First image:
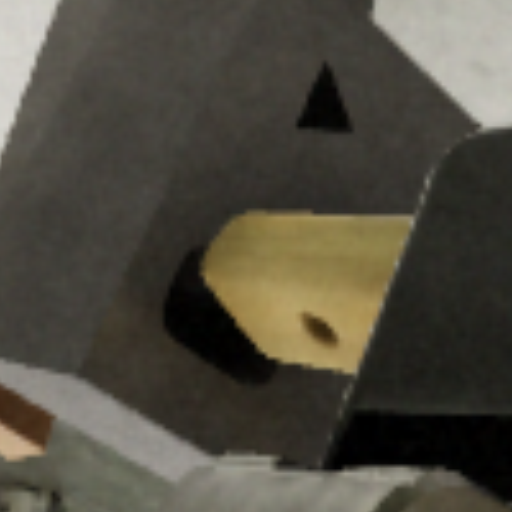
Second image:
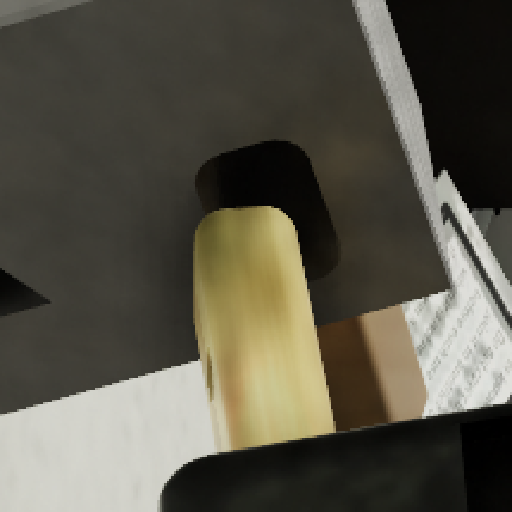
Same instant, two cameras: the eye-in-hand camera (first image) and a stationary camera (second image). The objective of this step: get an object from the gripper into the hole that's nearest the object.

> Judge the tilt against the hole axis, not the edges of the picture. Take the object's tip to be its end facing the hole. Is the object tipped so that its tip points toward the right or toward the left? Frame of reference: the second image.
Its tip points toward the left.
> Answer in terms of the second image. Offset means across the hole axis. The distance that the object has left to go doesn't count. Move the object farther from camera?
No
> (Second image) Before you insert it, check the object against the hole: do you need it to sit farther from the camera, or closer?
Closer
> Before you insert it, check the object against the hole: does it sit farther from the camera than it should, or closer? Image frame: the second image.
Farther
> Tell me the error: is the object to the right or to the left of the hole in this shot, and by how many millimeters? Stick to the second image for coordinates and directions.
To the left, 3 millimeters
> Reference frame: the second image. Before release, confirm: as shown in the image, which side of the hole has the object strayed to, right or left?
Left
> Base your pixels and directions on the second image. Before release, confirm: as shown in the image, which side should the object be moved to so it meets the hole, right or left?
Right
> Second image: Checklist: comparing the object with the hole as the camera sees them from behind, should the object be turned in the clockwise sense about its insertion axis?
No
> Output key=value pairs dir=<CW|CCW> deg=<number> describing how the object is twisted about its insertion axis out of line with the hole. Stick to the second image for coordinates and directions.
dir=CW deg=17
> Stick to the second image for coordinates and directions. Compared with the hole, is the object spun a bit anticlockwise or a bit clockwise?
clockwise
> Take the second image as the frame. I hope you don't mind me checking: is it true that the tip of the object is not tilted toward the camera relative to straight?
No
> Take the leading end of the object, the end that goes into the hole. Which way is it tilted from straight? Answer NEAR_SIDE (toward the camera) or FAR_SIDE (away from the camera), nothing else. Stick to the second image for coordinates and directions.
NEAR_SIDE
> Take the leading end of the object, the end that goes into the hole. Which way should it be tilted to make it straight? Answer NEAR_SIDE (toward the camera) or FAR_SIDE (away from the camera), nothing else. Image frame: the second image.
FAR_SIDE
